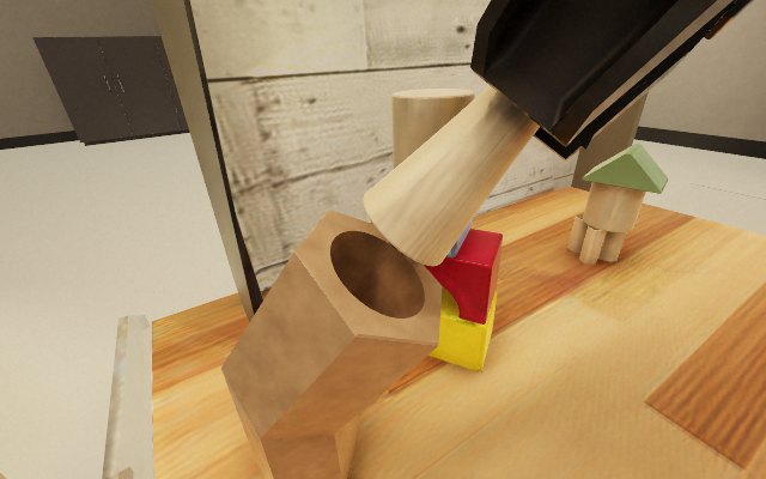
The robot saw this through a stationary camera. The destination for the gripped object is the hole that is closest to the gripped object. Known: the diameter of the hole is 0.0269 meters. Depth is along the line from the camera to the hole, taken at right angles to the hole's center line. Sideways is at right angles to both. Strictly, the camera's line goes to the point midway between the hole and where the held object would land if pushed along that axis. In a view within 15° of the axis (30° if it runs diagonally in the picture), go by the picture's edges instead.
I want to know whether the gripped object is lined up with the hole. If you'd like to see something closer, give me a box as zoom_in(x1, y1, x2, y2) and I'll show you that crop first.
zoom_in(260, 40, 610, 390)
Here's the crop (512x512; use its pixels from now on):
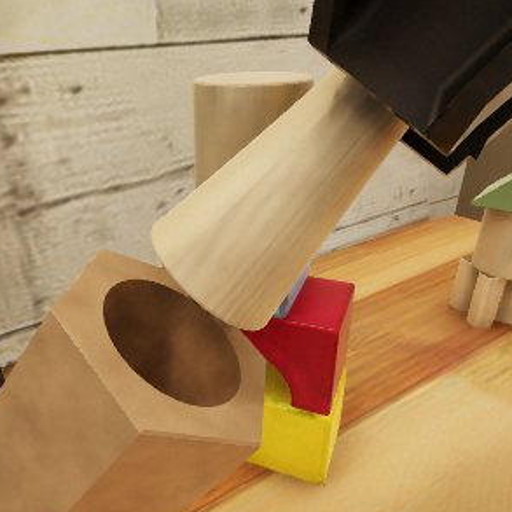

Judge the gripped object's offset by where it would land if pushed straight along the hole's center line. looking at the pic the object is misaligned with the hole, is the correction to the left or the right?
to the right

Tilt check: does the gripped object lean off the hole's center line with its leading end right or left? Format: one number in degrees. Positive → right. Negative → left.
-3

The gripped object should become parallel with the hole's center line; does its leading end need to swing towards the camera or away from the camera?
Away

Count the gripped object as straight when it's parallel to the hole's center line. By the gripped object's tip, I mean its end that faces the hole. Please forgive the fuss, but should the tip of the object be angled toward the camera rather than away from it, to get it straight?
No

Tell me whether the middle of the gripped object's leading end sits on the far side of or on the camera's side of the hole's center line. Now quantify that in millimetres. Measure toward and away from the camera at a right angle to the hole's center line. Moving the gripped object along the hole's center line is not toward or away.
5.1 mm to the far side

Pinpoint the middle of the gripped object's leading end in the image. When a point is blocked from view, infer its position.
(209, 275)

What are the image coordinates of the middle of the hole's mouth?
(175, 337)

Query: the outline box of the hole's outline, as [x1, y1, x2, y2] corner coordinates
[103, 279, 240, 406]

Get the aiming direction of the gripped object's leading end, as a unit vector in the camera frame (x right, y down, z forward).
[-0.61, 0.68, 0.41]

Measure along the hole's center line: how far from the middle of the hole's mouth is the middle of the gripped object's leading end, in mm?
10.3 mm

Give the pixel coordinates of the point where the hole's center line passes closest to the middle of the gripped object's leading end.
(211, 295)

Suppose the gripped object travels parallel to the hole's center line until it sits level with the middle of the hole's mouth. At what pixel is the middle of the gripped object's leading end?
(175, 316)

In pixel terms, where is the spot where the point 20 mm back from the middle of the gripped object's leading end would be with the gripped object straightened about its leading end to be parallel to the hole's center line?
(288, 179)
